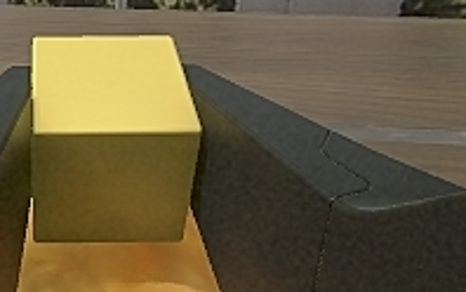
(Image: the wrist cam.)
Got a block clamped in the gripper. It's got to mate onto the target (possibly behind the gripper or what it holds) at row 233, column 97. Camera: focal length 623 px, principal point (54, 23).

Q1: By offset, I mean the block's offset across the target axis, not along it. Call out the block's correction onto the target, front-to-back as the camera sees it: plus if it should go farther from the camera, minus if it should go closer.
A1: -6 mm

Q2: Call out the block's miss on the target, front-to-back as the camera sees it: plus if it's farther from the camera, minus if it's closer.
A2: +6 mm

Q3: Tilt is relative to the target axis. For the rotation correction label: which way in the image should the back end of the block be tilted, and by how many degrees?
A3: Left, 2°

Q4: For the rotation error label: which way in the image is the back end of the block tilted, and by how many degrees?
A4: Right, 2°

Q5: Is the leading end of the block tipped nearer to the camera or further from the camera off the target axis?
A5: further

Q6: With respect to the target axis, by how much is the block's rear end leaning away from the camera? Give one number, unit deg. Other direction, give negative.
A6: -15
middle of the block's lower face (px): (102, 187)
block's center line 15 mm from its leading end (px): (106, 123)
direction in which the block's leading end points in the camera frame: [0.00, 0.84, 0.54]
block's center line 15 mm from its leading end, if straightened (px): (103, 110)
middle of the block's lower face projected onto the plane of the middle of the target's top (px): (101, 213)
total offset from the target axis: 6 mm
